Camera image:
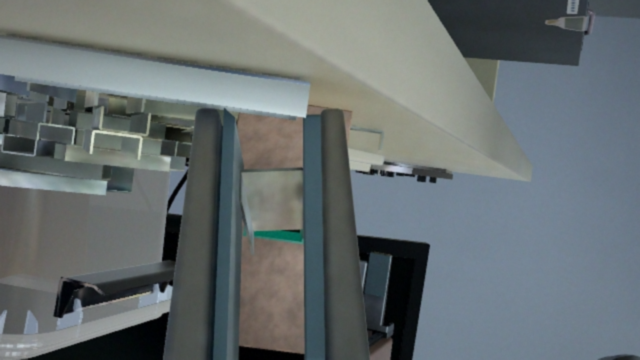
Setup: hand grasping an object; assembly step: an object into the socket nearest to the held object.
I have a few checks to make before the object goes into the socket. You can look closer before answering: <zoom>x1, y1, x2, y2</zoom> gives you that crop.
<zoom>150, 140, 370, 360</zoom>
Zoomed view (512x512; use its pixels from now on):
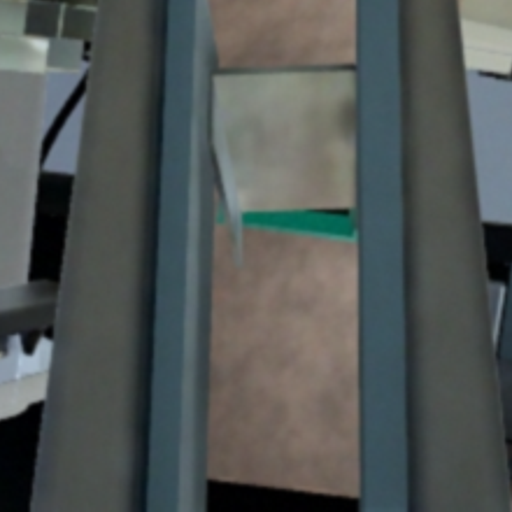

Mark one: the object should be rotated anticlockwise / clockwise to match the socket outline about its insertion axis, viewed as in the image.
clockwise

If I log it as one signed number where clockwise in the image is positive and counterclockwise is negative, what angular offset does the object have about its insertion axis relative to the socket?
-10°

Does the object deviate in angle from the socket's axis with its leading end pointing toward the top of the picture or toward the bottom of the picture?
down

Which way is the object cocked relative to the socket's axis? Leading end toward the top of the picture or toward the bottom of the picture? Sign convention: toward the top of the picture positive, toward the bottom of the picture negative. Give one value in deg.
-24

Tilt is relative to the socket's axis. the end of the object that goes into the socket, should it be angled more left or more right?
left

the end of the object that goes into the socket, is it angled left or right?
right

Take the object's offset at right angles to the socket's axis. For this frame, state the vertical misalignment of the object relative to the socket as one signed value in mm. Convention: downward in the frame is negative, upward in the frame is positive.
-3 mm

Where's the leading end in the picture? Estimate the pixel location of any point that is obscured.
[299, 233]

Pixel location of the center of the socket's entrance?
[294, 194]

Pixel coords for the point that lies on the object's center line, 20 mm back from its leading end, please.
[291, 166]

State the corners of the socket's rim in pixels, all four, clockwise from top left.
[234, 151], [363, 168], [354, 237], [225, 219]

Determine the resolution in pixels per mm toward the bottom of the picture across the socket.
9.4

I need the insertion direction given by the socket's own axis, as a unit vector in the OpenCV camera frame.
[-0.05, -0.03, 1.00]

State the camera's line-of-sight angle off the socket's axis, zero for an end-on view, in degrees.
5°

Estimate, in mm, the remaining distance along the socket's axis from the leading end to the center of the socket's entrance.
Can't tell exactly when looking along the axis: roughly 6 to 24 mm. A look from the side would settle it.

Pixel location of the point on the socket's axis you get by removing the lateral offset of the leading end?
[293, 205]
